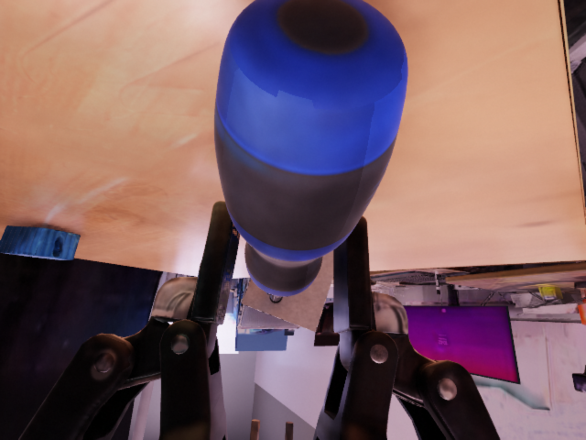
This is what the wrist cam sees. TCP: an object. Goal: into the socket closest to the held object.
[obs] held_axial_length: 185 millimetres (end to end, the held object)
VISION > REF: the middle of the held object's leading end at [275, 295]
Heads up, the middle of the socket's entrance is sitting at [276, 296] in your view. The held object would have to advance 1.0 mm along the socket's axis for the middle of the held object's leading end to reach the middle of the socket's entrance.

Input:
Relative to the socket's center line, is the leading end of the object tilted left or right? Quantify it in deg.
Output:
left, 1°
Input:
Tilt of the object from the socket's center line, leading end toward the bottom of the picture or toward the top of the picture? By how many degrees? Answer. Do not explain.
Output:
down, 9°
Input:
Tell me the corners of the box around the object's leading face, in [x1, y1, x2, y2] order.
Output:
[270, 290, 281, 301]
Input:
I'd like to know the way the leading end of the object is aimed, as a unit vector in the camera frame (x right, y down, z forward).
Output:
[-0.09, 0.44, 0.89]
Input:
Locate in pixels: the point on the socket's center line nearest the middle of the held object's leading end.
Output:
[276, 296]
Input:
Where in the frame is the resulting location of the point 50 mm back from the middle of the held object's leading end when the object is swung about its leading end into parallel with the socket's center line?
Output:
[277, 290]
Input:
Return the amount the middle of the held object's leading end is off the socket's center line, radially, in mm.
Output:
0.5 mm
